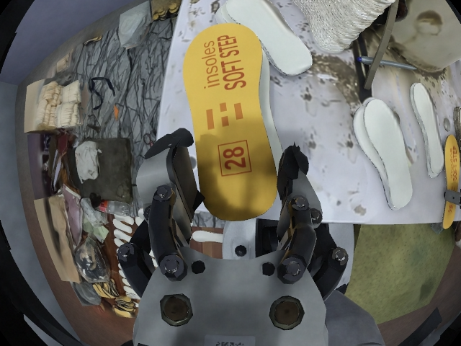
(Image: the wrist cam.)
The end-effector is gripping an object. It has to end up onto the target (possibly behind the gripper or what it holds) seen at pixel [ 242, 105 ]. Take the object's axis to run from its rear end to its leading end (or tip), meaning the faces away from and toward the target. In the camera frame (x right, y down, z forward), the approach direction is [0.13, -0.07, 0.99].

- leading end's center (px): (223, 98)
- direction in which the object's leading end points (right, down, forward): [0.19, 0.14, 0.97]
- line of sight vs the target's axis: 16°
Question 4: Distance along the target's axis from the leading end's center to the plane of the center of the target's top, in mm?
Unclear from this far: roughly 39 to 61 mm. A closer look would help.
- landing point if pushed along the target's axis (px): (230, 112)
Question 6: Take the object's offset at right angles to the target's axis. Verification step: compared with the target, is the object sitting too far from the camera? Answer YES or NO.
NO
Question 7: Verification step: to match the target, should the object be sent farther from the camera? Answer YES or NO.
YES
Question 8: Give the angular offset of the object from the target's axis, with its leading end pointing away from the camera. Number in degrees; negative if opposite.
-13
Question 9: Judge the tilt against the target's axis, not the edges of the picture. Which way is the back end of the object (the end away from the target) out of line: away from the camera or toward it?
Away from the camera
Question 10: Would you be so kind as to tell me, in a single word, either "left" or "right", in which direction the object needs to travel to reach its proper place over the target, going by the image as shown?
right
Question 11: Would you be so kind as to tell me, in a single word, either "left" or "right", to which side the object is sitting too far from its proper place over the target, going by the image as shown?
left
